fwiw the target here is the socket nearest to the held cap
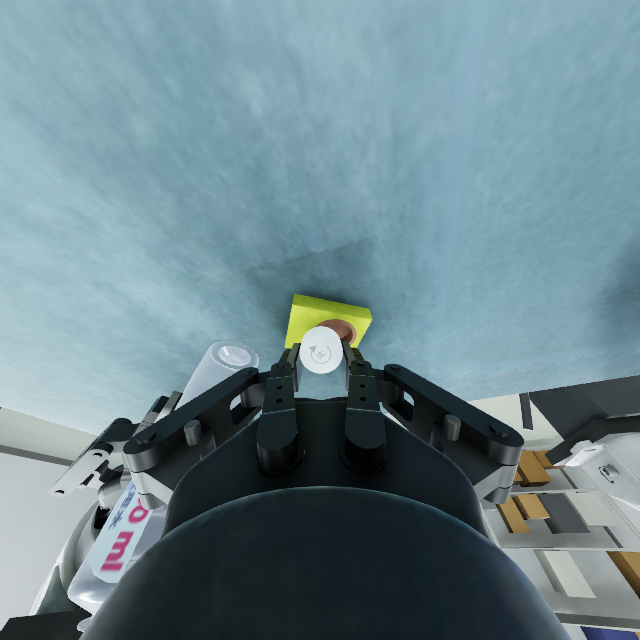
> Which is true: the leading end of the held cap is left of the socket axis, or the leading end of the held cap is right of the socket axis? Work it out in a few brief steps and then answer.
Leading end at x=321, y=345, socket at x=333, y=336
Gap along the axis ≈ 11.6 mm
Pushed straight in, it lands at x=321, y=334
Its miss has a component of 12.6 px left
Scale that way ≈ 1.17 px/mm
Offset = 12.6 / 1.17 = 10.8 mm
So: left

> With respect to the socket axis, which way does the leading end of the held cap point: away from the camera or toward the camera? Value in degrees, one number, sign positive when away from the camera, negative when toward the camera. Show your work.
Leading end at x=321, y=345
10 mm back along its center line: x=321, y=349
If it were straight, that would be at x=321, y=355
The difference has a component of 4.0 px toward the camera
At about 0.85 px/mm, that's 4.0 / 0.85 = 4.7 mm
Its tail end leans asin(4.7 / 10) = 28° that way, so its leading end points away from the camera
So: 28
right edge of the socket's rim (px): x=353, y=335
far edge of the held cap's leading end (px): x=322, y=363
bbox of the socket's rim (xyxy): [314, 322, 353, 348]
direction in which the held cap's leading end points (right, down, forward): [0.01, -0.22, 0.97]
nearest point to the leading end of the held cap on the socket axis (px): x=334, y=346
